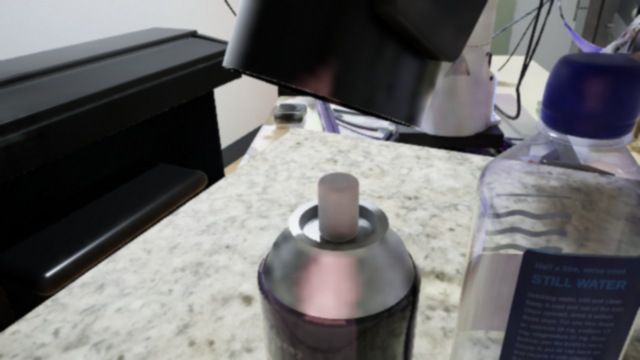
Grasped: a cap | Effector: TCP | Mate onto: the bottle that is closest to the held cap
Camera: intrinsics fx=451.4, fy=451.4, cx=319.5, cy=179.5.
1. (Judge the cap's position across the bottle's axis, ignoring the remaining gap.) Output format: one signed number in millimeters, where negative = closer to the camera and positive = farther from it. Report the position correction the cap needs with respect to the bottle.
3

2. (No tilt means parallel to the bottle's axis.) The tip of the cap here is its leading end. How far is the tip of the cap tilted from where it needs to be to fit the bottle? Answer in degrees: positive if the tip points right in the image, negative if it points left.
-19°

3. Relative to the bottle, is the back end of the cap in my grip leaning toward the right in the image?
Yes

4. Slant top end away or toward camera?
toward
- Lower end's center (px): [322, 99]
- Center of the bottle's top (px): [338, 179]
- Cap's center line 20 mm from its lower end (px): [346, 21]
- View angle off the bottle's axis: 63°
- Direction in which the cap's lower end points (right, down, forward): [-0.31, 0.94, 0.15]
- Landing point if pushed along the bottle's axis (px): [323, 185]
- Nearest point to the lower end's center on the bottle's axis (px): [338, 95]
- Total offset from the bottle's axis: 5 mm
